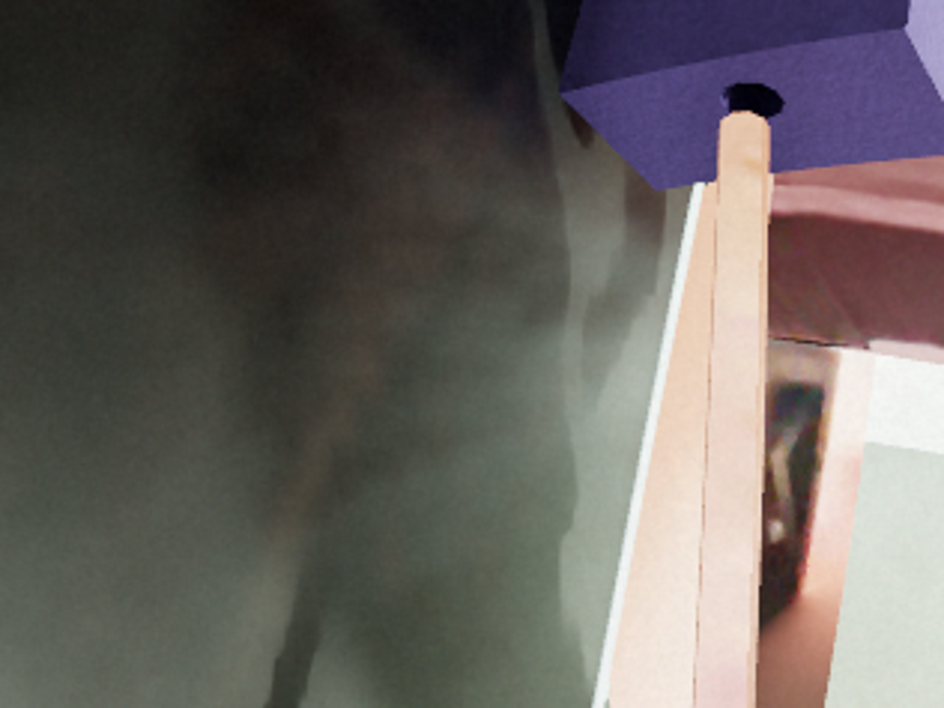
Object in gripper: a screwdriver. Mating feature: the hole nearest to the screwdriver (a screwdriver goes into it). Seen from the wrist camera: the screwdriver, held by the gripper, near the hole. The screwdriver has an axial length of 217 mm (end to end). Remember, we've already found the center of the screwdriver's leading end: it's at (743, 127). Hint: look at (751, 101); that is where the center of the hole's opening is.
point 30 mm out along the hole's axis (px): (715, 301)
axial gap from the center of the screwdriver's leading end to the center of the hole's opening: 7.0 mm
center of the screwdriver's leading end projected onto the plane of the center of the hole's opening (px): (751, 84)

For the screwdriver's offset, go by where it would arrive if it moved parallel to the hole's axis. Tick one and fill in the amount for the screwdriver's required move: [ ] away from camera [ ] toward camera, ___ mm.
Away from camera, 3.5 mm

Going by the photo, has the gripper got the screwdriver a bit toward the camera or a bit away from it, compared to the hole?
A bit toward the camera, 3.5 mm.

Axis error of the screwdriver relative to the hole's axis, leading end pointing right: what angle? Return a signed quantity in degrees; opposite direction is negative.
-8

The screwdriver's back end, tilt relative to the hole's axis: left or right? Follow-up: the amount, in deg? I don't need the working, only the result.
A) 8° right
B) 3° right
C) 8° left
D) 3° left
A

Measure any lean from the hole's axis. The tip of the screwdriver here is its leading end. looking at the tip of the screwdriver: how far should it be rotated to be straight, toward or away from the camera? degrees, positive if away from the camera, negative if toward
-9°

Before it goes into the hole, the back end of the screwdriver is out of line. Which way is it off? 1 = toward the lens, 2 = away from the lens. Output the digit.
1
